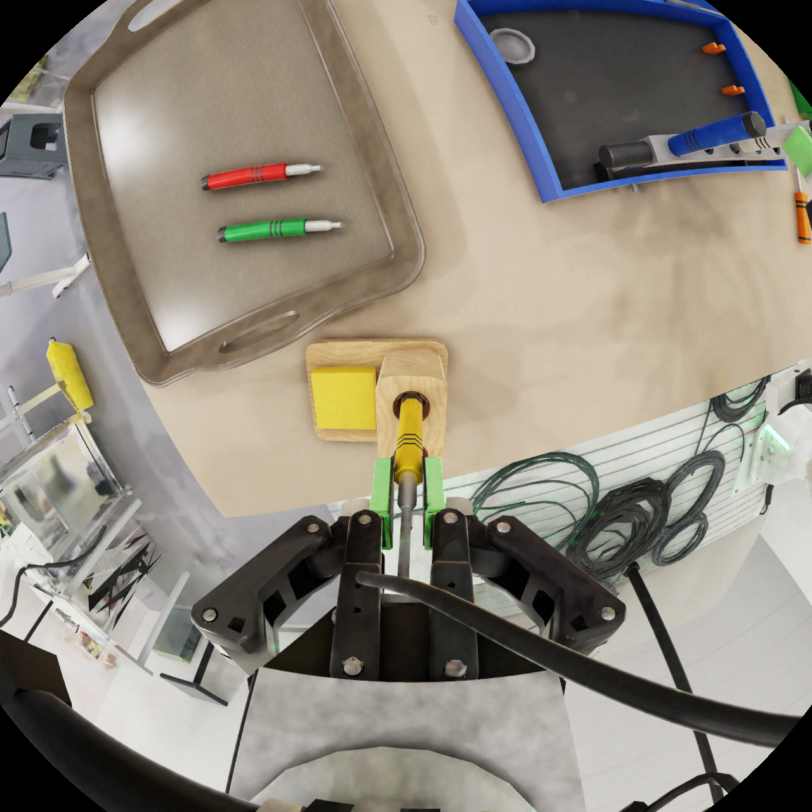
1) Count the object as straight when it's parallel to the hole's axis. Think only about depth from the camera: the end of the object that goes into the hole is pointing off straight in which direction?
Toward the camera
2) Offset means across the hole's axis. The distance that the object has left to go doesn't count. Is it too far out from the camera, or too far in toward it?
Too far in toward the camera, 5.3 mm.
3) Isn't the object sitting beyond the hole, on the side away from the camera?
No
